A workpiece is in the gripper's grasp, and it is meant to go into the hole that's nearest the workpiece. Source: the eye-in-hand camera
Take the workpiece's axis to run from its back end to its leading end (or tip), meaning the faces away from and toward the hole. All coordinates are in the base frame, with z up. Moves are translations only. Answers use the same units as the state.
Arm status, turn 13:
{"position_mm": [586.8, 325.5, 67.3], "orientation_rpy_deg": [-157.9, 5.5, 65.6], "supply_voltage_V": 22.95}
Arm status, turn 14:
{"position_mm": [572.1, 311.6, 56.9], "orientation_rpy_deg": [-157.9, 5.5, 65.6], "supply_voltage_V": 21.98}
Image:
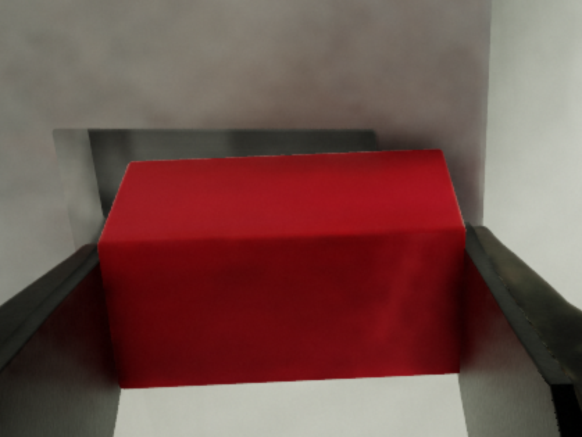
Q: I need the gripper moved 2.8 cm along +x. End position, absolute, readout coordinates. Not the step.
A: [600.1, 311.6, 56.9]

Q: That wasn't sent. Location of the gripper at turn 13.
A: [586.8, 325.5, 67.3]
